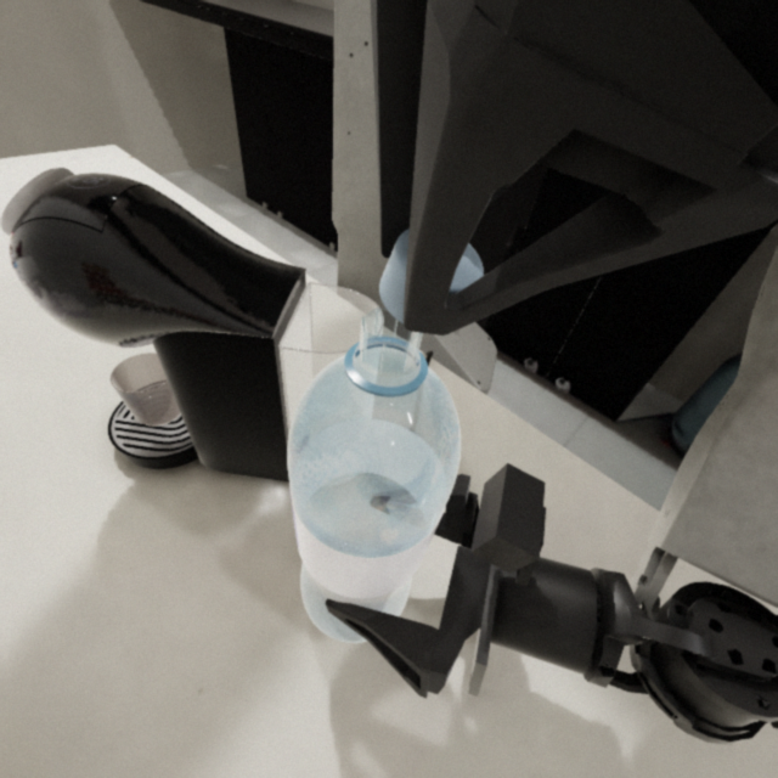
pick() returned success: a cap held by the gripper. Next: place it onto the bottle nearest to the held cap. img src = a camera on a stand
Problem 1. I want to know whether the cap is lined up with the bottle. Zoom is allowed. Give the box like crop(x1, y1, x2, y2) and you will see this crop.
crop(320, 250, 500, 430)
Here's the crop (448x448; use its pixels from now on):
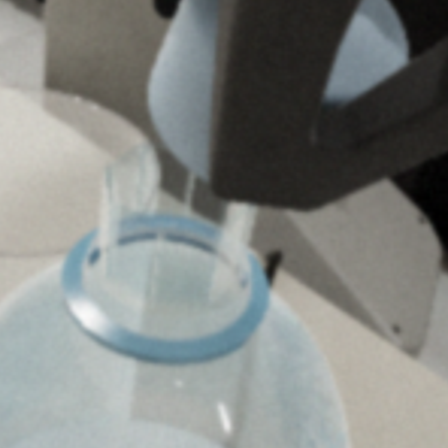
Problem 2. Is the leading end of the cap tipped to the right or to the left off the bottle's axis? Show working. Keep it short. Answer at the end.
Leading end at (253, 115)
10 mm back along its center line: (281, 60)
If it were straight, that would be at (267, 46)
The difference has a component of 16.1 px to the right
At about 8.13 px/mm, that's 16.1 / 8.13 = 2.0 mm
Its tail end leans asin(2.0 / 10) = 12° that way, so its leading end points to the left
Answer: Left
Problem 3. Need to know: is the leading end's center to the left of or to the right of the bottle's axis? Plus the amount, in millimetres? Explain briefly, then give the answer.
Leading end at (253, 115), bottle at (180, 185)
Gap along the axis ≈ 15.5 mm
Pushed straight on, it lands at (235, 208)
Its miss has a component of 58.0 px to the right
Scale that way ≈ 7.0 px/mm
Offset = 58.0 / 7.0 = 8.3 mm
Answer: 8.3 mm right
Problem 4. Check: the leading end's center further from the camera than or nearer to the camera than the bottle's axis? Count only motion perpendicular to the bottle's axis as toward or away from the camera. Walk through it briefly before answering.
Leading end at (253, 115), bottle at (180, 185)
Gap along the axis ≈ 15.5 mm
Pushed straight on, it lands at (235, 208)
Its miss has a component of 13.1 px nearer to the camera
Scale that way ≈ 4.26 px/mm
Offset = 13.1 / 4.26 = 3.1 mm
Answer: Nearer
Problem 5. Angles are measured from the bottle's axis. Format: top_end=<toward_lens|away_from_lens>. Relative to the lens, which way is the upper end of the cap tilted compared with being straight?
top_end=toward_lens
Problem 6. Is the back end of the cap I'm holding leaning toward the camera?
Yes.
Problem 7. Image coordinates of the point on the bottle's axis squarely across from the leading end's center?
(193, 92)
